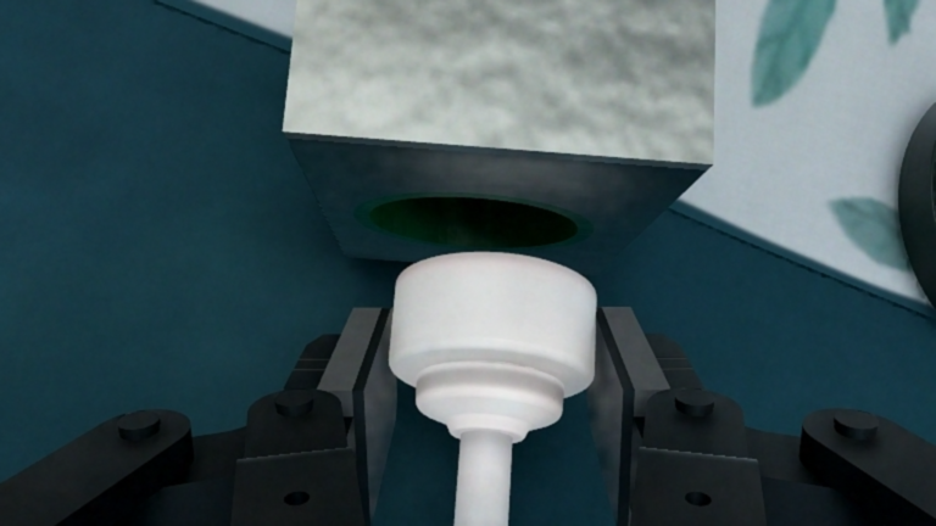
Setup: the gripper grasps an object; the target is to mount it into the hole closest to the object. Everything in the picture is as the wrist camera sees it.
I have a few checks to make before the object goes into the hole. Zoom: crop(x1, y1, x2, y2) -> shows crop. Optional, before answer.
crop(320, 46, 800, 526)
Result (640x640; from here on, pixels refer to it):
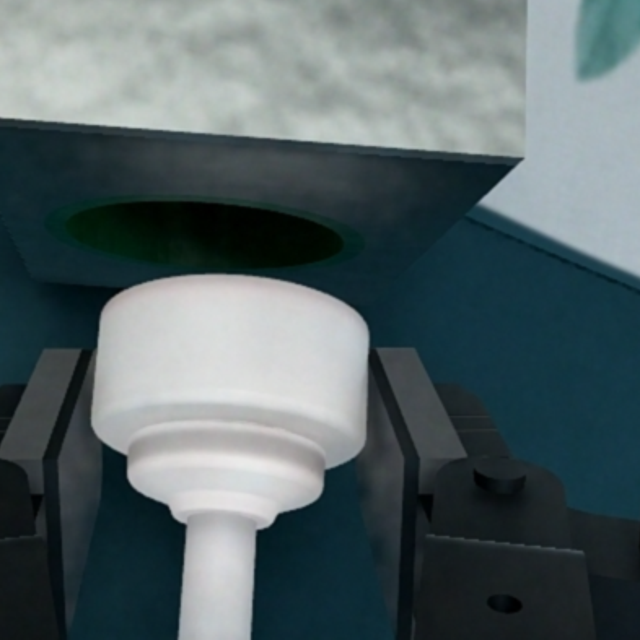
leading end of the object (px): (233, 328)
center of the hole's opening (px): (204, 238)
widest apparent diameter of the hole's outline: 278 px
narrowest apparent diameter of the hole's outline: 65 px
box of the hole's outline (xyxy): [66, 200, 343, 269]
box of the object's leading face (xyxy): [101, 272, 368, 373]
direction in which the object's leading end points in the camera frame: [0.07, -0.91, 0.40]
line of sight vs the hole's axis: 77 degrees
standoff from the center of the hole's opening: 12 mm
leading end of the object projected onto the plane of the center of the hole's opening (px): (239, 240)
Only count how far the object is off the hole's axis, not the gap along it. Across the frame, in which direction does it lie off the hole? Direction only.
right
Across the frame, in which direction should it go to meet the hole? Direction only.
left
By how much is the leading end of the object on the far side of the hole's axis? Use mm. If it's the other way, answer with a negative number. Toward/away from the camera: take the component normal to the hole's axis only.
0
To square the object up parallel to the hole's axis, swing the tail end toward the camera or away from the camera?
away
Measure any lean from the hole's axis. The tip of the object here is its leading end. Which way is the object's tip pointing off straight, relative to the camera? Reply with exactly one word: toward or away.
away
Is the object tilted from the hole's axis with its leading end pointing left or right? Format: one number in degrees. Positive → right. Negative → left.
0
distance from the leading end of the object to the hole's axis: 5 mm
